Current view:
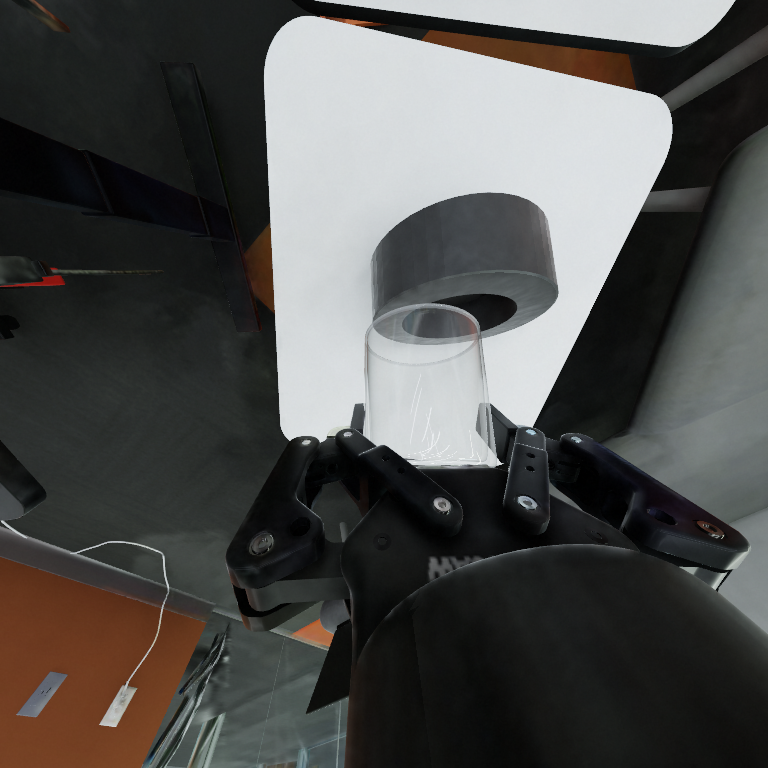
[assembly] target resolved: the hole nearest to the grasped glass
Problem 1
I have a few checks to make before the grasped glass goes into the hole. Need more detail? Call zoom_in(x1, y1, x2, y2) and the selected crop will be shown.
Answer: zoom_in(280, 130, 630, 480)
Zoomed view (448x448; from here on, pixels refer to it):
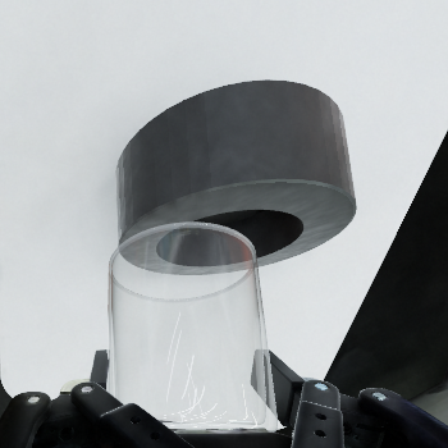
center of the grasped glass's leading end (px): (179, 268)
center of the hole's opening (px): (225, 244)
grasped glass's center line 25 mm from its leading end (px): (182, 309)
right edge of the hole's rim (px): (301, 234)
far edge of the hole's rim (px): (222, 265)
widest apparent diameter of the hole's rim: 149 px
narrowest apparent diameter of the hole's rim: 52 px
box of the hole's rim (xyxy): [156, 209, 303, 266]
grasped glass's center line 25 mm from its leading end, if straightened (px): (182, 312)
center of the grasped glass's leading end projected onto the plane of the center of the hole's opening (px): (178, 239)

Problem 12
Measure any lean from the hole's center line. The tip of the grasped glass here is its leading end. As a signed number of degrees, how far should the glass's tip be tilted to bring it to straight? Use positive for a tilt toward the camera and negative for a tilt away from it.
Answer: +14°

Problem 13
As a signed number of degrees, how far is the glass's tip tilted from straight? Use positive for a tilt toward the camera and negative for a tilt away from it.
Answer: -14°

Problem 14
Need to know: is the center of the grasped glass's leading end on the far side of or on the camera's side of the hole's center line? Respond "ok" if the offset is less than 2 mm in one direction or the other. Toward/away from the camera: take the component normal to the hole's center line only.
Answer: camera's side

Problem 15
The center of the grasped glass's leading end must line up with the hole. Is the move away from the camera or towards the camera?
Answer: away
